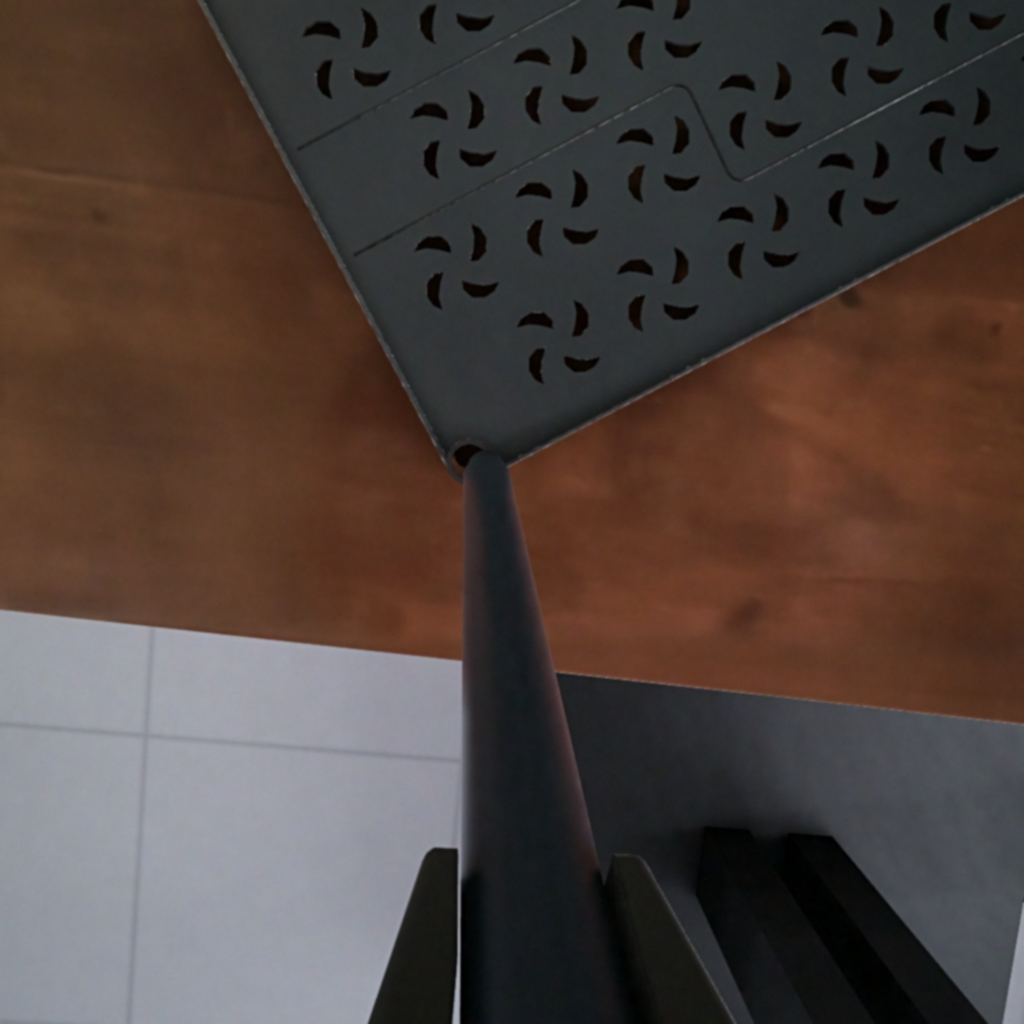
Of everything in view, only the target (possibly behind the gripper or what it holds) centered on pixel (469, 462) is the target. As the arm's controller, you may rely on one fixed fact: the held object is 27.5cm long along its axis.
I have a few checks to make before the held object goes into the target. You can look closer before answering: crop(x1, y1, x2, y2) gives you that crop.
crop(420, 400, 540, 520)
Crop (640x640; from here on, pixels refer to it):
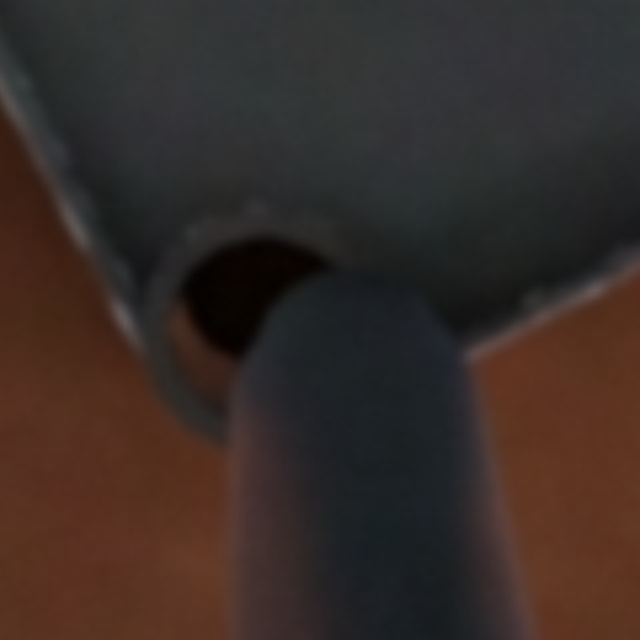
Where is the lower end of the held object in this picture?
[350, 360]
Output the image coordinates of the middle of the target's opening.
[264, 331]
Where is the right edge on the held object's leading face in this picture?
[444, 360]
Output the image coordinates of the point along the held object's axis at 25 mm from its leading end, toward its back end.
[358, 440]
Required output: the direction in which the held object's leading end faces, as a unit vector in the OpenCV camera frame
[-0.05, -0.24, 0.97]
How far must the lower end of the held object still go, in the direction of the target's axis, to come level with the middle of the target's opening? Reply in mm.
Hard to tell when looking along the axis: probably 0 to 11 mm. A side view would settle it.
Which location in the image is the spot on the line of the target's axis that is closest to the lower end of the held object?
[264, 333]
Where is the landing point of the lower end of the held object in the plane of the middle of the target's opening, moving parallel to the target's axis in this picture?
[349, 358]
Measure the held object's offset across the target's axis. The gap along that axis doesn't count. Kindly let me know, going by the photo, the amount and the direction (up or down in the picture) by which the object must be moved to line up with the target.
Up, 1.8 mm
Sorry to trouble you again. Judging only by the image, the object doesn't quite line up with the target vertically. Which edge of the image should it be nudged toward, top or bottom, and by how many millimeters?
Top, 1.8 mm
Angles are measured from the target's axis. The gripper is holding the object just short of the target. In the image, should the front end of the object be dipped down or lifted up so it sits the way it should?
down
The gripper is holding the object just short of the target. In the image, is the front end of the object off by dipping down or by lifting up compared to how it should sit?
up
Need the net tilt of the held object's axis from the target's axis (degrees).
7
